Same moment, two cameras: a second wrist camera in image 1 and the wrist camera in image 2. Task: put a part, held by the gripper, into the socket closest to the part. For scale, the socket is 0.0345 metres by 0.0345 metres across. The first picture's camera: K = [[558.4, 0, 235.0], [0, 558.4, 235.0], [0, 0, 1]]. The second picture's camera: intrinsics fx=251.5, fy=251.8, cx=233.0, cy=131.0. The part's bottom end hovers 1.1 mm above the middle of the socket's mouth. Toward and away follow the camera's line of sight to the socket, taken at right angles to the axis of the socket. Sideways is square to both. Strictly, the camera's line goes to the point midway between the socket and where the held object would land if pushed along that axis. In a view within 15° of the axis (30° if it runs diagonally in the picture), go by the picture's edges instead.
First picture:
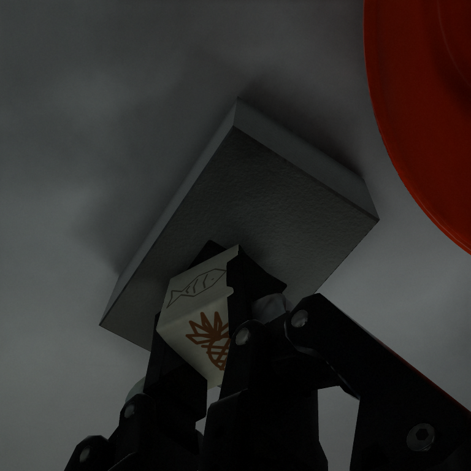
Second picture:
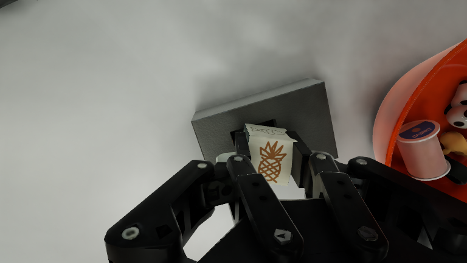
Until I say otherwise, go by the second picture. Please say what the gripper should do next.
Twist the part 25° counterclockwise, as seen from its rear end. Move the part 2.4 mm left. Then push it straight in.
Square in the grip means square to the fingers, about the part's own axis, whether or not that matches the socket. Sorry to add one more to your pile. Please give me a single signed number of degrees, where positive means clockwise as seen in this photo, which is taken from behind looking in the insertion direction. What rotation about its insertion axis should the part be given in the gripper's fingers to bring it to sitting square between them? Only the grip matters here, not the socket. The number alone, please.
-8
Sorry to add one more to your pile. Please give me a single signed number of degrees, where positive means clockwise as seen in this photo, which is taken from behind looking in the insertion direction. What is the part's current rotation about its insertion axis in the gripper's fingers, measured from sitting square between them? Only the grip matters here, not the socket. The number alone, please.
8
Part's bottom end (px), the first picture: (225, 291)
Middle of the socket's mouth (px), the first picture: (224, 294)
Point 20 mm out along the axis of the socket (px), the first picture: (220, 328)
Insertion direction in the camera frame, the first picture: [0.05, -0.48, 0.87]
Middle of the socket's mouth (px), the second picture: (258, 146)
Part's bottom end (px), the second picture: (261, 145)
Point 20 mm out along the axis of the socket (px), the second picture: (262, 157)
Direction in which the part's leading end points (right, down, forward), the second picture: [-0.06, -0.26, 0.96]
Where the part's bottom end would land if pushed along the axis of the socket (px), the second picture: (261, 145)
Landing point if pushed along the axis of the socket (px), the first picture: (226, 289)
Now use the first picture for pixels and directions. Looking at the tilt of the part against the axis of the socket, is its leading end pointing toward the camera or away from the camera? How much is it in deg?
Away, 1°
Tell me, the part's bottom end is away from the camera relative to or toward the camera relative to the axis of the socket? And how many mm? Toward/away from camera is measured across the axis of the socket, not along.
Toward, 2.4 mm
